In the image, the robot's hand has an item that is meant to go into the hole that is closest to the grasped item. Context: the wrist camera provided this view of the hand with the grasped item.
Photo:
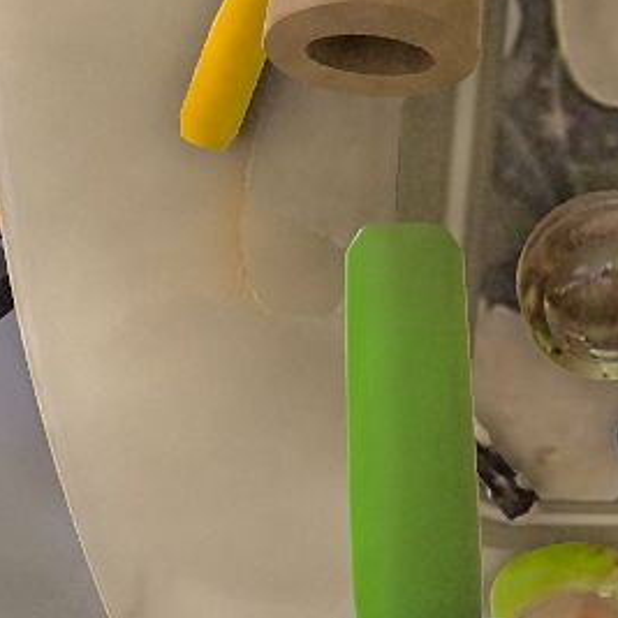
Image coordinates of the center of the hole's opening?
(369, 56)
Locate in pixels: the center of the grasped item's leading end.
(404, 229)
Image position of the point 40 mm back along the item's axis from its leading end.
(415, 526)
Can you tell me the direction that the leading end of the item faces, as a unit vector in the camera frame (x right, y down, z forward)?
[-0.04, -1.00, 0.07]
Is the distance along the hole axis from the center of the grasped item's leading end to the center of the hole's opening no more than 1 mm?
no
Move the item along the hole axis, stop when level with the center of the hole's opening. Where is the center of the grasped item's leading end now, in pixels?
(415, 67)
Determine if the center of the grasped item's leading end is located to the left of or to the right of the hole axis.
right
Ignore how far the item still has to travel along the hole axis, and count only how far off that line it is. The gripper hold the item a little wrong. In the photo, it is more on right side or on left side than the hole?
Right side
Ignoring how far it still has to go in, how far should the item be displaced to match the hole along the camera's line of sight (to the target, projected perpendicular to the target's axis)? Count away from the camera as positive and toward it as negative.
-2.5 mm
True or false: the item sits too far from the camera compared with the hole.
True
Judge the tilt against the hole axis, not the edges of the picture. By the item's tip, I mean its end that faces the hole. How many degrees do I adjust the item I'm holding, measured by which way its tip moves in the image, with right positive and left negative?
6°
